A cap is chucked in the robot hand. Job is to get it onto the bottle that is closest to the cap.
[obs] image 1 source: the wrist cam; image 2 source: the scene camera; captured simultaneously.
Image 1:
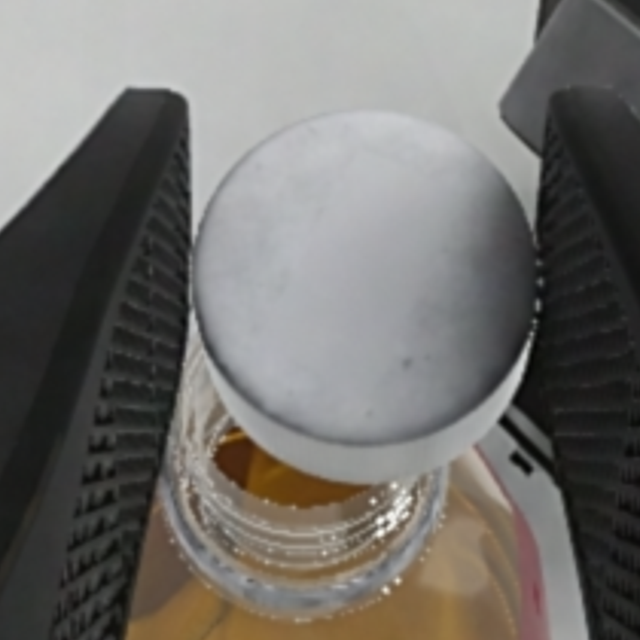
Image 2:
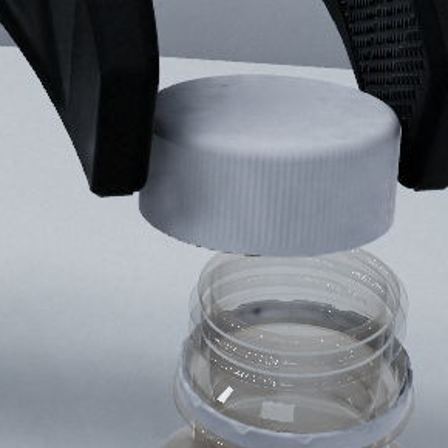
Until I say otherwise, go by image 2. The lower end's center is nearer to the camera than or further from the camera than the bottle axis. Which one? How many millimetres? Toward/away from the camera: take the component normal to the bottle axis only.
Nearer, 3.6 mm
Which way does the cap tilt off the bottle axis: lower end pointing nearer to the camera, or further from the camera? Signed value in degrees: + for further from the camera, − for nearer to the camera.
-10
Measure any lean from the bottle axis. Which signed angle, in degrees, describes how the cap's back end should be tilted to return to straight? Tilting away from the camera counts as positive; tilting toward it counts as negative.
-10°
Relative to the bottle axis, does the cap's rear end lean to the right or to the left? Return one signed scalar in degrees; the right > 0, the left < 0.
0
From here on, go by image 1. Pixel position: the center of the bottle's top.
(303, 396)
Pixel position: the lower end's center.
(365, 313)
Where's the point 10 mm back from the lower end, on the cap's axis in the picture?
(364, 271)
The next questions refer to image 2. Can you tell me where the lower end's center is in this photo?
(265, 210)
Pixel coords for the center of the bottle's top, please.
(300, 283)
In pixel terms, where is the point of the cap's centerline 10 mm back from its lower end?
(270, 129)
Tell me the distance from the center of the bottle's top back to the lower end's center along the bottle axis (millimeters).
12.2 mm
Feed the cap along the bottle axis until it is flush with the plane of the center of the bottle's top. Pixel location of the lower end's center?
(261, 297)
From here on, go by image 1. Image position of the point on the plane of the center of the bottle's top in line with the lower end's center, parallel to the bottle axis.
(360, 376)
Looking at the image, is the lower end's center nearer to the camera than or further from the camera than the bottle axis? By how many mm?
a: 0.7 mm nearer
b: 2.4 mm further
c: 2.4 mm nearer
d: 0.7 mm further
b
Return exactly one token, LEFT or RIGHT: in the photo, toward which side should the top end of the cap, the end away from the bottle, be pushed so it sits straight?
RIGHT
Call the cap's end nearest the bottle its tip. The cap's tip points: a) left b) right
b
